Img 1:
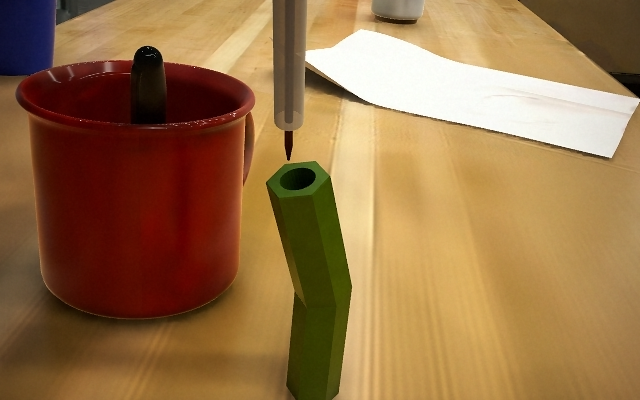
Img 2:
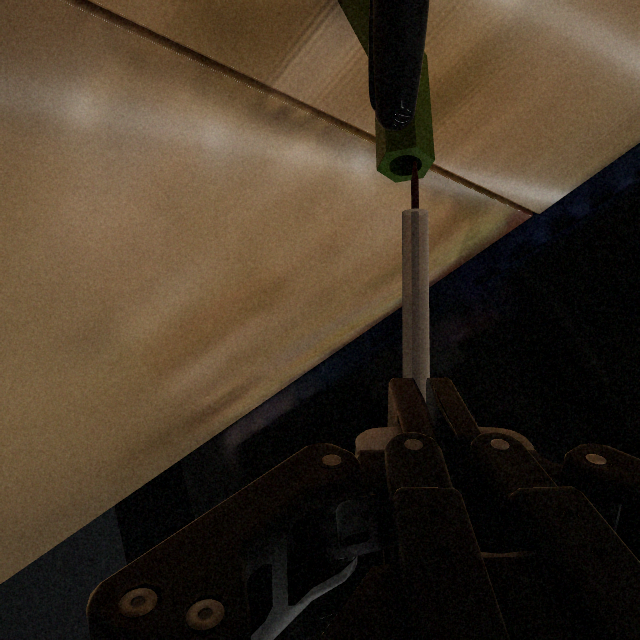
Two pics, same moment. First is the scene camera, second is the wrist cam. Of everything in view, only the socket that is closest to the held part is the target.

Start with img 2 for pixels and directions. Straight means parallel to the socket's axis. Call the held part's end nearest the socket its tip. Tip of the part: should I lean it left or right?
Left.
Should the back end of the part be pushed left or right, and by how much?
Right, 3°
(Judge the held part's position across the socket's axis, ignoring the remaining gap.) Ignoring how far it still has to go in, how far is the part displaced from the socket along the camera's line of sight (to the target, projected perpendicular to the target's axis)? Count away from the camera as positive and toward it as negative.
-6 mm
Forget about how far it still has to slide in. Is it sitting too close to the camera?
Yes
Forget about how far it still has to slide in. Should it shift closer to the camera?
No
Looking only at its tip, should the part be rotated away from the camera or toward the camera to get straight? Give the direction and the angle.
Away from the camera, 18°
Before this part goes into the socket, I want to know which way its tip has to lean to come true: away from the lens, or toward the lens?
Away from the lens
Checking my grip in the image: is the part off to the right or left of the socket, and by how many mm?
Right, 3 mm
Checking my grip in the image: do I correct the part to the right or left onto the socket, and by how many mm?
Left, 3 mm
